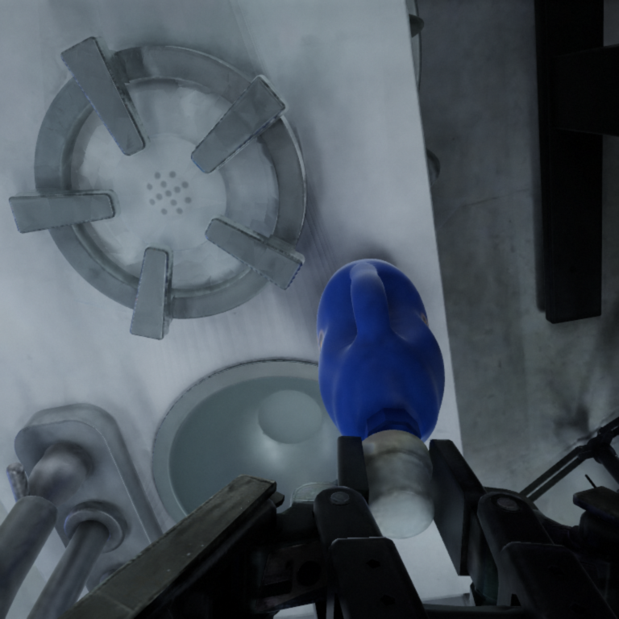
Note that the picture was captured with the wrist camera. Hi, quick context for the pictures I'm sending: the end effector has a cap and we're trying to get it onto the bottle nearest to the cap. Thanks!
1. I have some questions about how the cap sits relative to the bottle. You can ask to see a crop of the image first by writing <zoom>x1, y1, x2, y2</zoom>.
<zoom>320, 360, 510, 550</zoom>
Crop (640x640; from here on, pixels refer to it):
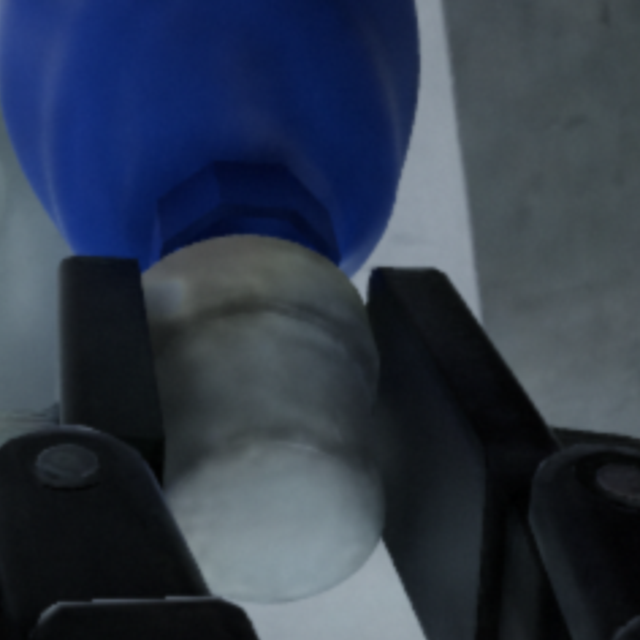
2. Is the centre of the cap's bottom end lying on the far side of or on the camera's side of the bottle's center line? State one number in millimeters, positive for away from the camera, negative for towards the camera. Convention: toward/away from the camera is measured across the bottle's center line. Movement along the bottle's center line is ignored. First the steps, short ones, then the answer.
Leading end at (239, 337), bottle at (247, 282)
Gap along the axis ≈ 13.0 mm
Pushed straight on, it lands at (224, 255)
Its miss has a component of 30.3 px towards the camera
Scale that way ≈ 8.0 px/mm
Offset = 30.3 / 8.0 = 3.8 mm
=> -3.8
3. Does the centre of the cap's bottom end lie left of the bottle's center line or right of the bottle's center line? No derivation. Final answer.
left
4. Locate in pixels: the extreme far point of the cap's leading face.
(257, 437)
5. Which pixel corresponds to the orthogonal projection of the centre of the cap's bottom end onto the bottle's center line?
(263, 366)
